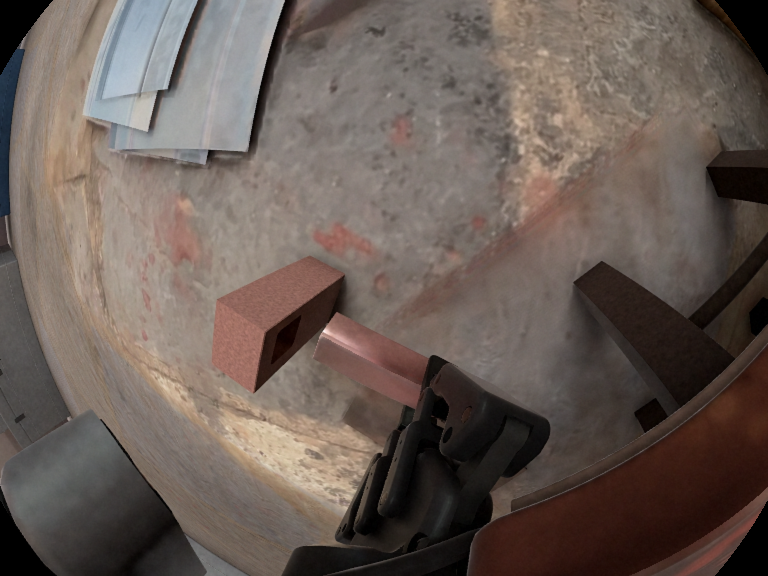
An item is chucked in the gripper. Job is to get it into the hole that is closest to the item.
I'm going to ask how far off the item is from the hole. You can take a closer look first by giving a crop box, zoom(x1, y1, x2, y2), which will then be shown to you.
zoom(220, 230, 490, 500)
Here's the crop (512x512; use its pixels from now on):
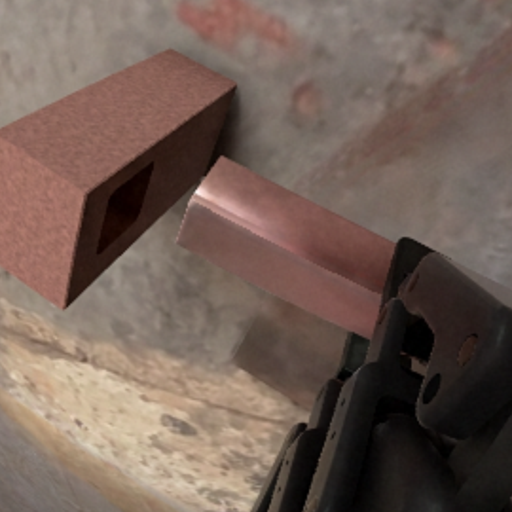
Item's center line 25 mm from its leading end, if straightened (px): (267, 237)

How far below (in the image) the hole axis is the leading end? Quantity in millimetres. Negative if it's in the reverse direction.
-14

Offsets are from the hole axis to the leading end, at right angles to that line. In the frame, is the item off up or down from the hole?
up
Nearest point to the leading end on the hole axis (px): (175, 237)
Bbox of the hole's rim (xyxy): [94, 158, 156, 258]

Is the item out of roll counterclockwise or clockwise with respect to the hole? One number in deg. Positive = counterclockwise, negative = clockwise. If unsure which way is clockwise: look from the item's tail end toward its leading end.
11

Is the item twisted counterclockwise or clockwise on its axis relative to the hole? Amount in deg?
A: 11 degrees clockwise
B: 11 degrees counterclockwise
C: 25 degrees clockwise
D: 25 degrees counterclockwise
B
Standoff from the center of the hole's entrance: 19 mm
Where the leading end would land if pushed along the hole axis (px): (148, 170)
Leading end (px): (198, 199)

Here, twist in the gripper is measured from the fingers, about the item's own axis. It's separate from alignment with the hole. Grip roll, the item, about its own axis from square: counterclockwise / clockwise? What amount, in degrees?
11 degrees counterclockwise
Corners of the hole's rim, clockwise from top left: (109, 194), (156, 158), (138, 218), (94, 258)
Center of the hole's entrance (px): (125, 207)
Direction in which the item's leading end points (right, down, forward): [-0.89, -0.45, 0.03]
